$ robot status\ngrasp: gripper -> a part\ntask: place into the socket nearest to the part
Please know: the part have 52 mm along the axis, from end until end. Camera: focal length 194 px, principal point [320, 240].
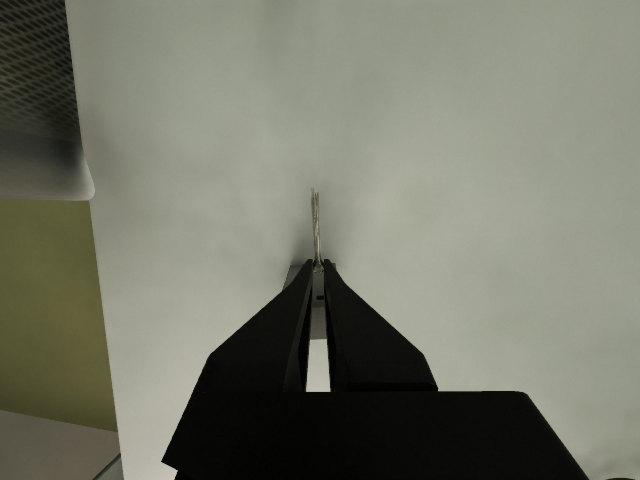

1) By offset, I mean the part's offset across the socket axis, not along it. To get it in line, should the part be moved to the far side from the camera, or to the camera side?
To the far side from the camera, 1.7 mm.

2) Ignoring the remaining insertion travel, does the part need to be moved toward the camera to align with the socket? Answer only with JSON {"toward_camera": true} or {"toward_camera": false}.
{"toward_camera": false}

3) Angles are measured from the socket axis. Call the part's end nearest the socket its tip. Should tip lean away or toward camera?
toward

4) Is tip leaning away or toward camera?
away

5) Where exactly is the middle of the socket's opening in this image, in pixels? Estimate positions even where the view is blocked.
[322, 297]

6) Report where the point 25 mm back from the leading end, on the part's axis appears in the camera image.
[316, 237]

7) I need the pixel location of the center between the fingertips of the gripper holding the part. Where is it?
[318, 266]

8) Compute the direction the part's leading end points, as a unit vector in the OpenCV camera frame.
[0.03, 0.85, 0.53]

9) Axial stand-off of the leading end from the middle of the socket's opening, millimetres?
19.4 mm

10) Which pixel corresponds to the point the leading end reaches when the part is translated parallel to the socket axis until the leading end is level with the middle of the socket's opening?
[320, 299]
